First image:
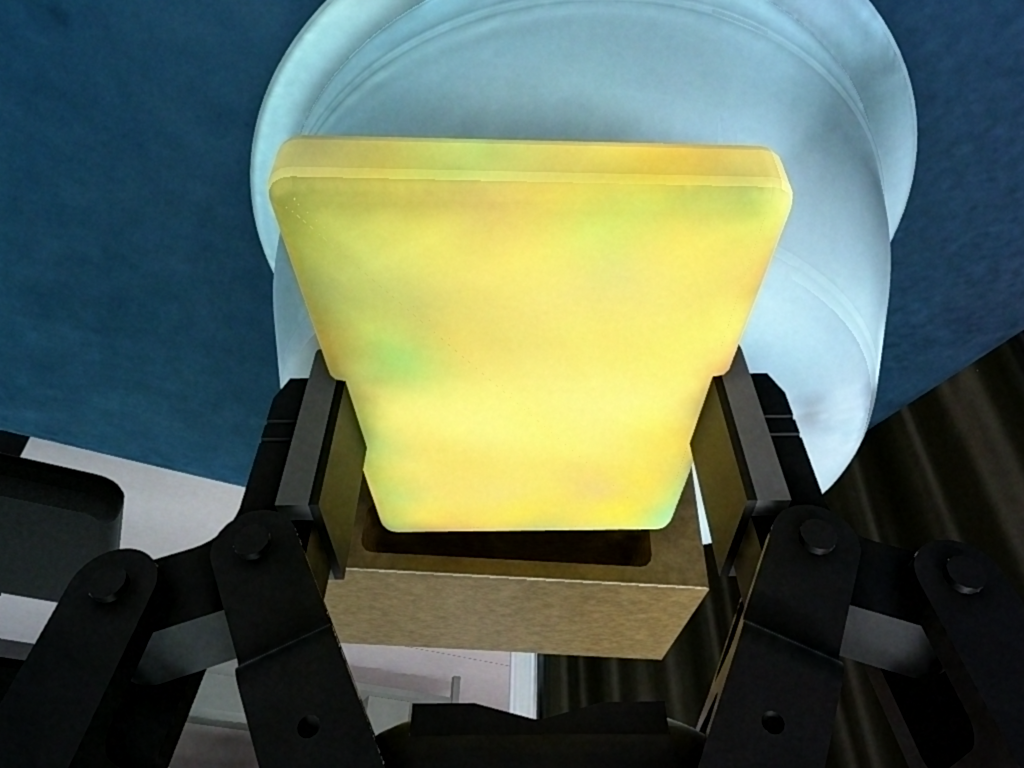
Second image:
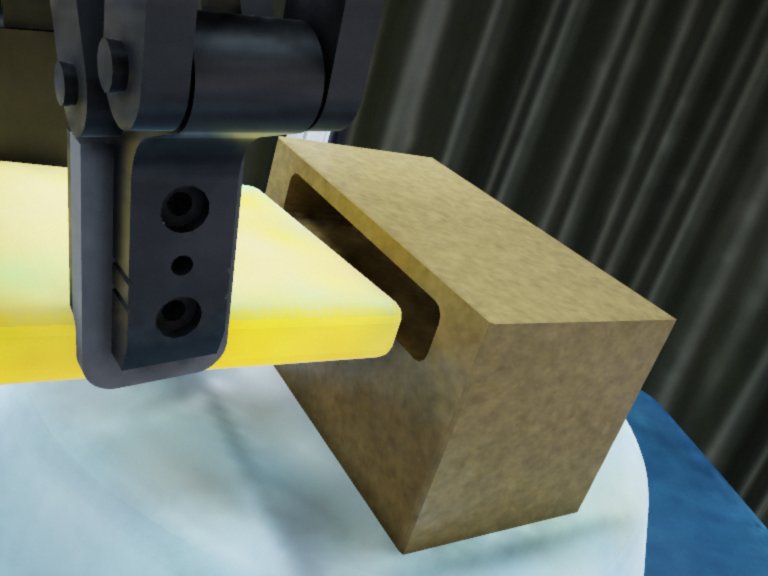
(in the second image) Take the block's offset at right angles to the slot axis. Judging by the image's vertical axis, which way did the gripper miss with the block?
Down
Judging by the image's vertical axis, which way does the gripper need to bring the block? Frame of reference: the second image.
Up
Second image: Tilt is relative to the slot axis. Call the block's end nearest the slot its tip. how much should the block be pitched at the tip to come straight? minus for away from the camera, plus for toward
+4°
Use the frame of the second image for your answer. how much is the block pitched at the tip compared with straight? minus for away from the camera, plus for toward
-4°
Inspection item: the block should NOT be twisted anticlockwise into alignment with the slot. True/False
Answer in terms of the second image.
True
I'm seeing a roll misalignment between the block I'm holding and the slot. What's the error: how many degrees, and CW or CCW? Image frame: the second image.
2° CCW
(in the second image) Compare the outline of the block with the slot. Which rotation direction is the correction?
Clockwise
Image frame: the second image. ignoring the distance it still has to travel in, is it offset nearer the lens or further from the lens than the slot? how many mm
further from the lens, 5 mm
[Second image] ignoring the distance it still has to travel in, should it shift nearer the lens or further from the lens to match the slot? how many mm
nearer the lens, 5 mm
